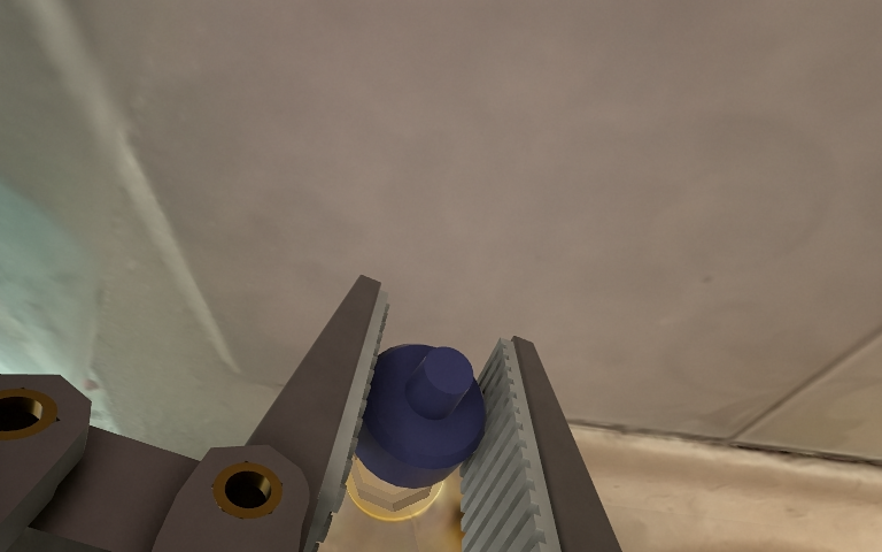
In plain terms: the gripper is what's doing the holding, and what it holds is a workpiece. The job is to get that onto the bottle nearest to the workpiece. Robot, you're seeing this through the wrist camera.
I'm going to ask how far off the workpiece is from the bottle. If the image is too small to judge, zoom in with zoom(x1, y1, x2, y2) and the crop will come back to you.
zoom(320, 350, 520, 550)
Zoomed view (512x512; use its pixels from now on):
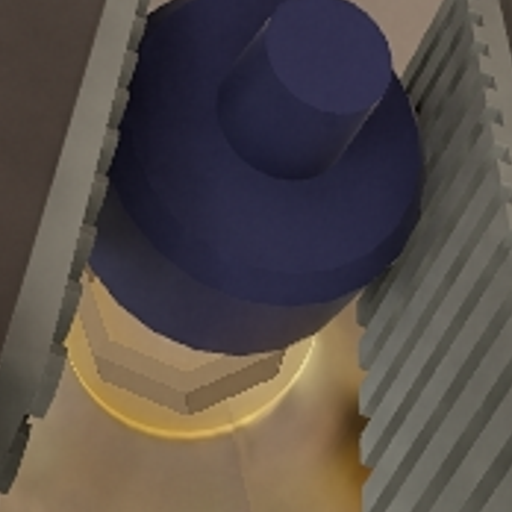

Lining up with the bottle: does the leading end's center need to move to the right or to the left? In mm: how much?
Left, 2.8 mm

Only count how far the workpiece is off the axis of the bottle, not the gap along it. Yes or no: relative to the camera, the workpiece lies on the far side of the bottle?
Yes

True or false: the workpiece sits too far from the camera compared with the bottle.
True

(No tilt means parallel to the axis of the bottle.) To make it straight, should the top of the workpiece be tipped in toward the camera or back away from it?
It should be tipped 2 degrees in toward the camera.

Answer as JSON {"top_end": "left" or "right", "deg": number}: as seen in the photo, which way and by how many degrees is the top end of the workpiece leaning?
{"top_end": "right", "deg": 18}

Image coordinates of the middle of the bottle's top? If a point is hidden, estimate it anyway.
[190, 261]

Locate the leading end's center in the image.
[226, 190]

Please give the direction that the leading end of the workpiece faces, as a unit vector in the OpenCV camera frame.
[-0.35, 0.62, 0.70]

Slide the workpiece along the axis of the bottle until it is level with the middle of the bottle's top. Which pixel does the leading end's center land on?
[225, 220]

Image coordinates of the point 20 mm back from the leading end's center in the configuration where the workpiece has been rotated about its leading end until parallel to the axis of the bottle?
[228, 69]

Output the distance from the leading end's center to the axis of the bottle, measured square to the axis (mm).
4.2 mm
